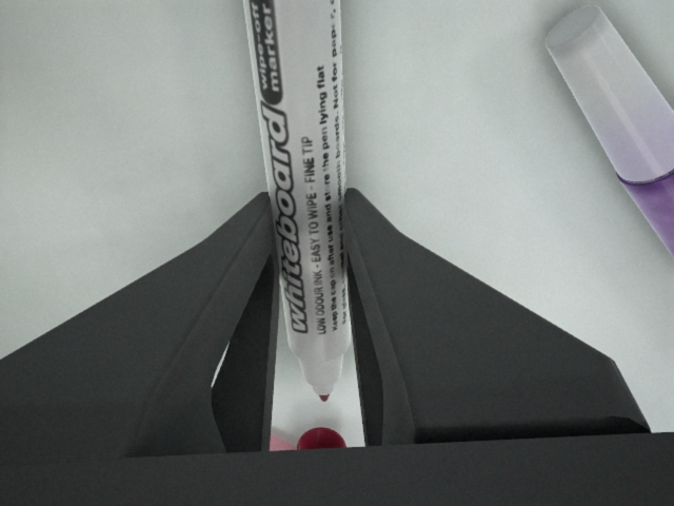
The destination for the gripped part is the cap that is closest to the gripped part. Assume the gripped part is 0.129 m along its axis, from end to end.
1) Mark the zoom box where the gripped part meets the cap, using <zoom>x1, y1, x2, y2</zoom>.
<zoom>230, 330, 400, 500</zoom>
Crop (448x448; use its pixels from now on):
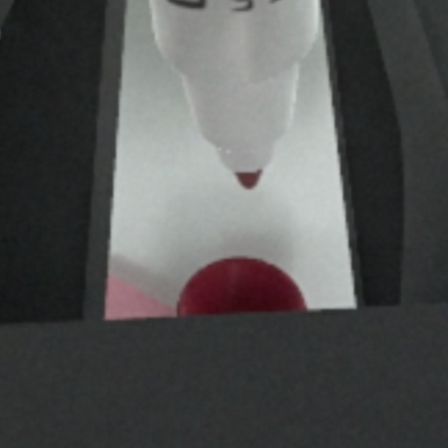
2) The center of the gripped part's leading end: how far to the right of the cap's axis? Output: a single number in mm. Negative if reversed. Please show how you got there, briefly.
Leading end at (249, 187), cap at (242, 311)
Gap along the axis ≈ 19.7 mm
Pushed straight in, it lands at (241, 296)
Its miss has a component of 1.7 px left
Scale that way ≈ 8.43 px/mm
Offset = 1.7 / 8.43 = 0.2 mm
Answer: -0.2
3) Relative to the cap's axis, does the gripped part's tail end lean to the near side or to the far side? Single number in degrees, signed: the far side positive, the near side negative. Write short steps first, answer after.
Leading end at (249, 187)
20 mm back along its center line: (239, 61)
If it were straight, that would be at (259, 59)
The difference has a component of 3.5 px to the near side
At about 7.16 px/mm, that's 3.5 / 7.16 = 0.5 mm
Its tail end leans asin(0.5 / 20) = 1° that way, so its leading end points to the far side
Answer: -1
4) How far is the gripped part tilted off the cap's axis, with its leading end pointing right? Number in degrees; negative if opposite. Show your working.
Leading end at (249, 187)
20 mm back along its center line: (239, 61)
If it were straight, that would be at (259, 59)
The difference has a component of 19.5 px left
At about 9.77 px/mm, that's 19.5 / 9.77 = 2.0 mm
Its tail end leans asin(2.0 / 20) = 6° that way, so its leading end points right
Answer: +6
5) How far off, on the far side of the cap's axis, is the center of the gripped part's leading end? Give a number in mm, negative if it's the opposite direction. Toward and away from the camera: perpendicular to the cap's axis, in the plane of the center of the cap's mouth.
+2.0
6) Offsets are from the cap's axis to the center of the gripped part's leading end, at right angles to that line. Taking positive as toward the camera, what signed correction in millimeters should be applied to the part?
+2.0 mm
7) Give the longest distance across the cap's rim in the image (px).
116
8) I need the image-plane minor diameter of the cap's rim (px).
103
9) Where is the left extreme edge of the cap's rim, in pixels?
(183, 307)
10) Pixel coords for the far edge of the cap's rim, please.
(245, 261)
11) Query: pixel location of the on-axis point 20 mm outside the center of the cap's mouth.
(250, 200)
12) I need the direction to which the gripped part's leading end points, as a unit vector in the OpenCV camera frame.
[0.04, 0.81, 0.58]
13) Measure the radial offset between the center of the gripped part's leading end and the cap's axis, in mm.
2.0
